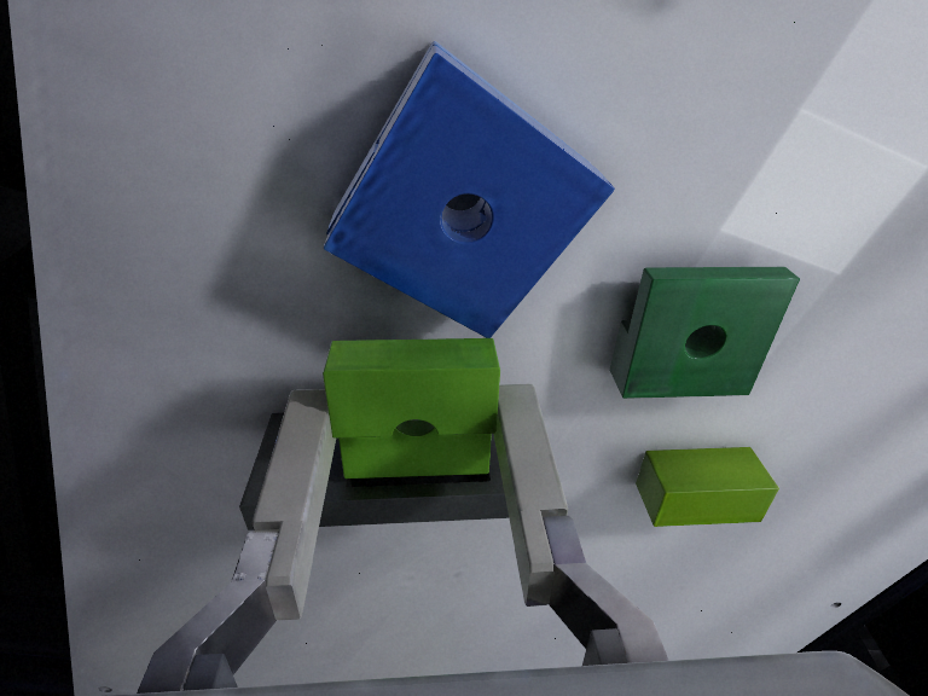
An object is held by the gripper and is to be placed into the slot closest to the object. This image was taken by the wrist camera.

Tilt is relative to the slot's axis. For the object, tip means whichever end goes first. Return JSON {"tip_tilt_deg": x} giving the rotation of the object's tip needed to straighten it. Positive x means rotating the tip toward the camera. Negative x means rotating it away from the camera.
{"tip_tilt_deg": -3}
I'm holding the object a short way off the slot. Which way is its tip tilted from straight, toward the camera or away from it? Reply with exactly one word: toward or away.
toward
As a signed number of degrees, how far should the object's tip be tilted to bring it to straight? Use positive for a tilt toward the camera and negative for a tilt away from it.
-3°
